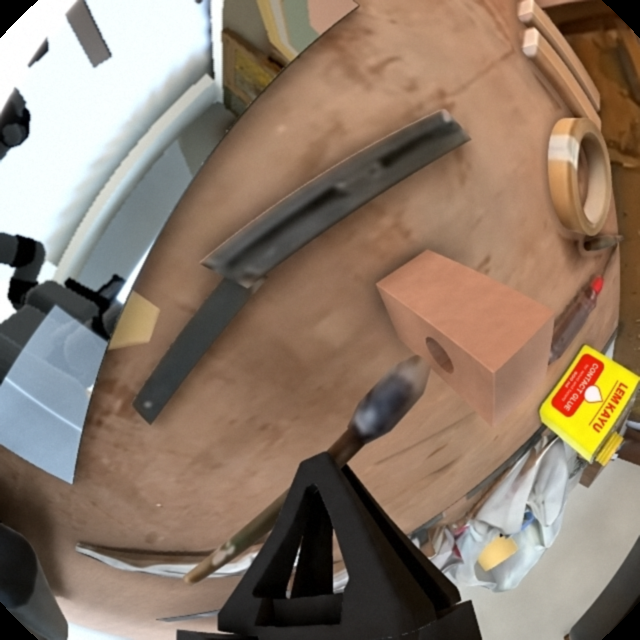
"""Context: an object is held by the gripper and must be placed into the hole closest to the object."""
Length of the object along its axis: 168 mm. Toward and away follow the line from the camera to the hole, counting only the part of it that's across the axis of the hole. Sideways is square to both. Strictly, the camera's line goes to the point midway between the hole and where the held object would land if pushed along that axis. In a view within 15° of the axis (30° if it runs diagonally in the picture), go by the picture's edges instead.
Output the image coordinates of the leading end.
(423, 361)
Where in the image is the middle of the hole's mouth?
(439, 355)
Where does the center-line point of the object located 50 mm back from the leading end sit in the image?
(342, 451)
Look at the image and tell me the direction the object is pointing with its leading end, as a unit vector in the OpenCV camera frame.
[0.69, -0.72, 0.12]
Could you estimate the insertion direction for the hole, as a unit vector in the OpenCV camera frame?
[0.83, -0.55, 0.04]
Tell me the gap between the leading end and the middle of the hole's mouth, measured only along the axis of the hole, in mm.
8.1 mm
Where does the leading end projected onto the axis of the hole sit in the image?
(425, 366)
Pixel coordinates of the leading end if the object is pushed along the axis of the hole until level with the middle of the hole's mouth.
(437, 350)
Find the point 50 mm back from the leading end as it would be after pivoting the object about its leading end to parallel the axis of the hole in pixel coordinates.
(323, 429)
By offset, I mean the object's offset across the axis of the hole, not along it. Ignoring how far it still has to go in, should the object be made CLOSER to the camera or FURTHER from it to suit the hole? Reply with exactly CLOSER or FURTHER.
FURTHER
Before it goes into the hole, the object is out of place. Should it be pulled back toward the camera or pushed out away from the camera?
Pushed out
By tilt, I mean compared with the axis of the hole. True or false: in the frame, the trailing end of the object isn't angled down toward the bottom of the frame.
False
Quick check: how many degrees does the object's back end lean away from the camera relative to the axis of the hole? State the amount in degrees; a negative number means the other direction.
0
